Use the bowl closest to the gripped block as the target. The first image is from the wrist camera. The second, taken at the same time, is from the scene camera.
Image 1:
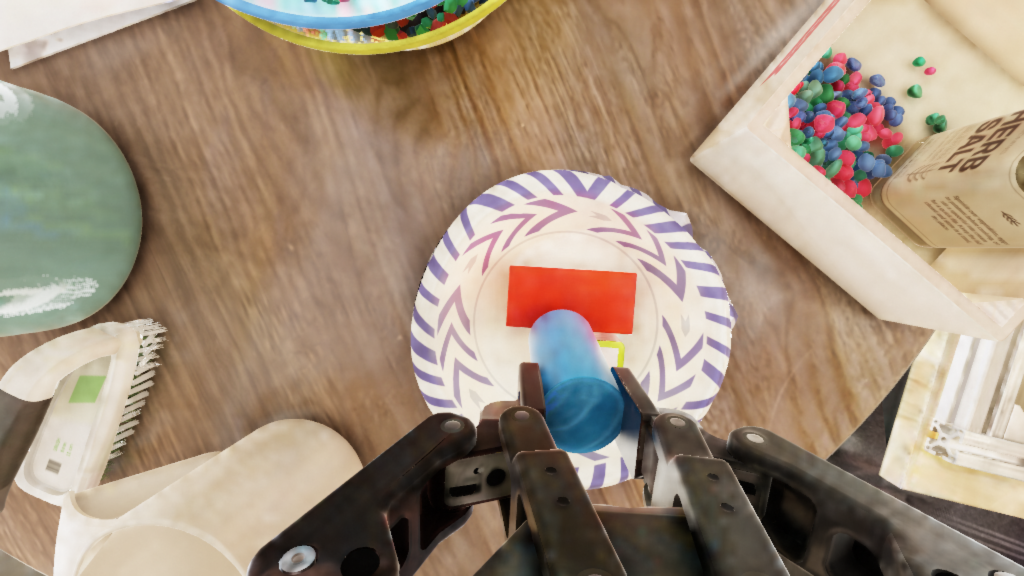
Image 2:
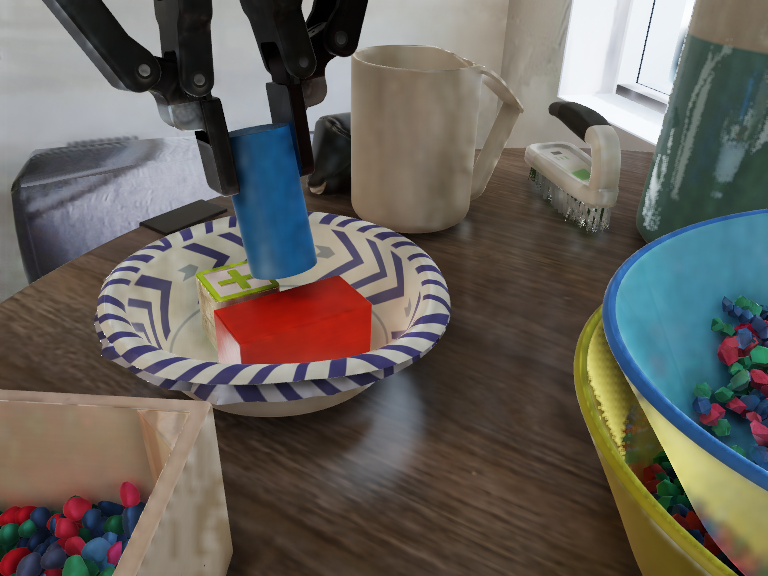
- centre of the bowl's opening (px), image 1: (566, 336)
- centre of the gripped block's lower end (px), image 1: (560, 339)
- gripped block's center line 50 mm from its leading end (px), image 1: (577, 400)
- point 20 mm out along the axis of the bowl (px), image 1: (569, 345)
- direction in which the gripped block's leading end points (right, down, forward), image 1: [-0.01, -0.31, 0.95]
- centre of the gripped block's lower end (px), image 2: (284, 268)
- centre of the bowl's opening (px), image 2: (279, 279)
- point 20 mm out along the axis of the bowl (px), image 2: (277, 238)
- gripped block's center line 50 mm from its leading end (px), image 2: (258, 154)
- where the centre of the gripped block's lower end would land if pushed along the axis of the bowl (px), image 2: (284, 277)
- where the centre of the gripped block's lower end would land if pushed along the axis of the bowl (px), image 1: (560, 337)
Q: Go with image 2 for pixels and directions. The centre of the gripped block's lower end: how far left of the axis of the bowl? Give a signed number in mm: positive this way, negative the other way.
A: -2.3
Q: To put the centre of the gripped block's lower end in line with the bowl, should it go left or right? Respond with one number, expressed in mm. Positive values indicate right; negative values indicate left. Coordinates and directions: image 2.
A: -2.3
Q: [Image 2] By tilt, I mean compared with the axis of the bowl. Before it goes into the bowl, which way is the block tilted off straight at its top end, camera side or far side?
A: Far side
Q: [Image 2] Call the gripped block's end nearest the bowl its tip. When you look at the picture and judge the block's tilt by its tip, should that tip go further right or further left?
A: The tip should go further left.
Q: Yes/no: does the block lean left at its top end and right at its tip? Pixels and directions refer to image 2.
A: yes
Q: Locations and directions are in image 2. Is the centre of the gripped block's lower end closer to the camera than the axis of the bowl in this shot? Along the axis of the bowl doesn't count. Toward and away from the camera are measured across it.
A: no
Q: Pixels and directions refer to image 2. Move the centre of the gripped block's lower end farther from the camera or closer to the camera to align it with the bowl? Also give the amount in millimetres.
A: closer, 1.6 mm
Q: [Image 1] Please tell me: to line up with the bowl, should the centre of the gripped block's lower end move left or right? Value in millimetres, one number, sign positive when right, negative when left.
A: 2.8
